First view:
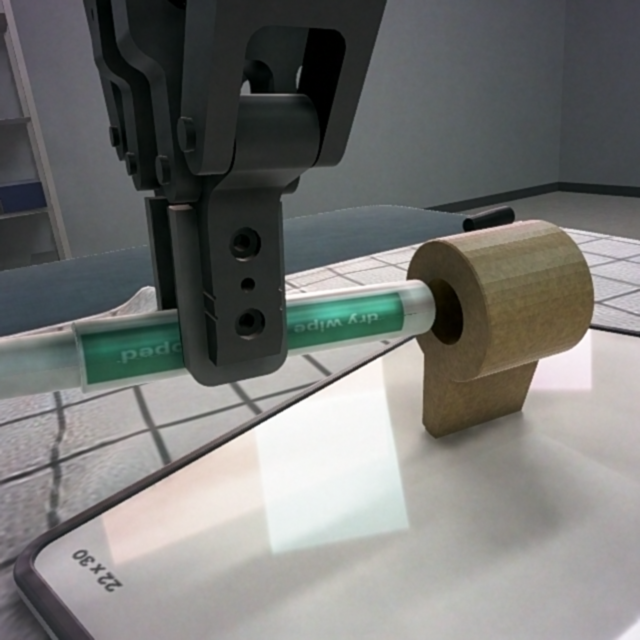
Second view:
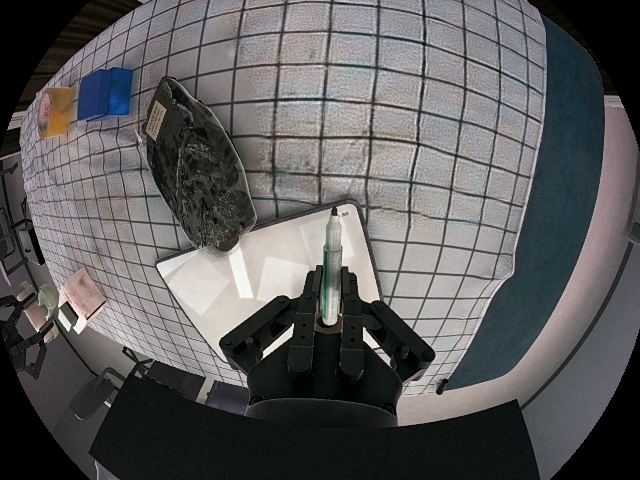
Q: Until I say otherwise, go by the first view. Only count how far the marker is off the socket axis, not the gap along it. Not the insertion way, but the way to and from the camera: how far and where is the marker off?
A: 2.6 mm too far from the camera
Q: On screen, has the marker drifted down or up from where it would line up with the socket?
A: Up
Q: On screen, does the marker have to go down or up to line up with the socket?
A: Down
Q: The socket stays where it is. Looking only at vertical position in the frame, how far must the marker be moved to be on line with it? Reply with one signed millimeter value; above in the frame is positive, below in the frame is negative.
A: -2.9 mm
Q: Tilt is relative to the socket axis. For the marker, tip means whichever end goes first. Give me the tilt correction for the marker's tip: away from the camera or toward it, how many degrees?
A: Toward the camera, 7°
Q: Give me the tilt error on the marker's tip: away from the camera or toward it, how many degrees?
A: Away from the camera, 7°
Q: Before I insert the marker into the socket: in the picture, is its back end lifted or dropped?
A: Lifted
